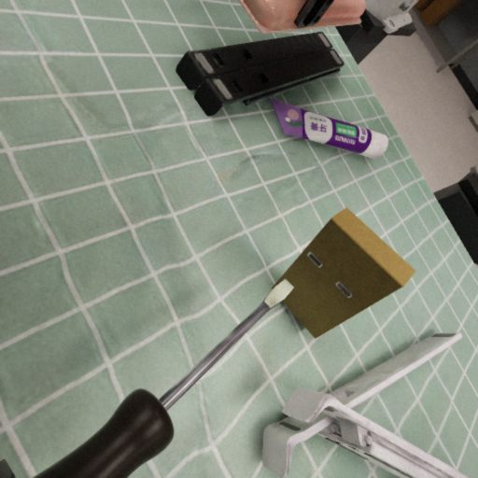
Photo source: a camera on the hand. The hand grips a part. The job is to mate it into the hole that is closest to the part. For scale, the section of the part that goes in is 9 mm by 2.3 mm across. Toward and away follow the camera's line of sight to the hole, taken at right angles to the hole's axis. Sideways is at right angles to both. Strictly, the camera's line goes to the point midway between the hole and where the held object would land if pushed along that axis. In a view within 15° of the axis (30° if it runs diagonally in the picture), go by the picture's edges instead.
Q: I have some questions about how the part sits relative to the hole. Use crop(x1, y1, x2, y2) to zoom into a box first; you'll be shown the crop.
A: crop(240, 230, 350, 340)
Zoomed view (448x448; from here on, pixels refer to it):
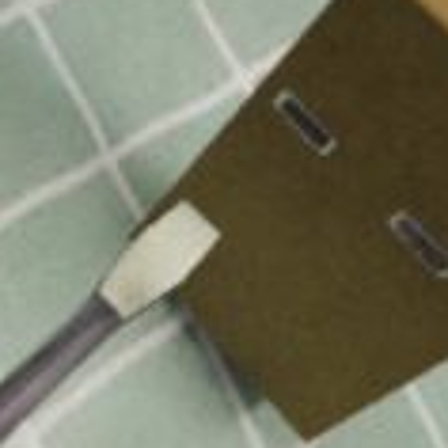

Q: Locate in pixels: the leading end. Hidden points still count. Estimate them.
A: [201, 218]

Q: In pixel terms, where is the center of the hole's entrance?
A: [304, 122]

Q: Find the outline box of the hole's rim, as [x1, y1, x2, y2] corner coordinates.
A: [277, 94, 332, 151]

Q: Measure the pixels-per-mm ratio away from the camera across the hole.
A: 4.0

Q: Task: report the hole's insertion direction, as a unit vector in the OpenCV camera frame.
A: [0.72, -0.41, 0.56]

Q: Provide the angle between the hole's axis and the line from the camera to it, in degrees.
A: 46.0°

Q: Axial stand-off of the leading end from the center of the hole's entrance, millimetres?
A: 33.2 mm

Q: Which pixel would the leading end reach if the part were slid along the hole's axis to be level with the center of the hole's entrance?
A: [321, 122]

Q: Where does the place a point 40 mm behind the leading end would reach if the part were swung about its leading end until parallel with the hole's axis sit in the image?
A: [18, 364]

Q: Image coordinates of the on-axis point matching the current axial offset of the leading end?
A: [184, 217]

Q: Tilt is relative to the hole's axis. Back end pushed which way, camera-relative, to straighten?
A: Away from the camera.

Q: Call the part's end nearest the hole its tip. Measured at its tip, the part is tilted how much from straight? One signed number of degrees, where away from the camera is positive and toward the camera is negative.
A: +6.3°

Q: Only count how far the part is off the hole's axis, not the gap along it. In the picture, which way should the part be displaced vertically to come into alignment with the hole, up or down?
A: Up

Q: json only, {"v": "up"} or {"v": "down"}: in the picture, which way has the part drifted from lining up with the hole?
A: {"v": "down"}

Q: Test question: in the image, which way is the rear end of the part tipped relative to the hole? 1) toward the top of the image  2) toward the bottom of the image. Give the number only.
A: 2

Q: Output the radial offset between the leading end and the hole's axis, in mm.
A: 3.6 mm
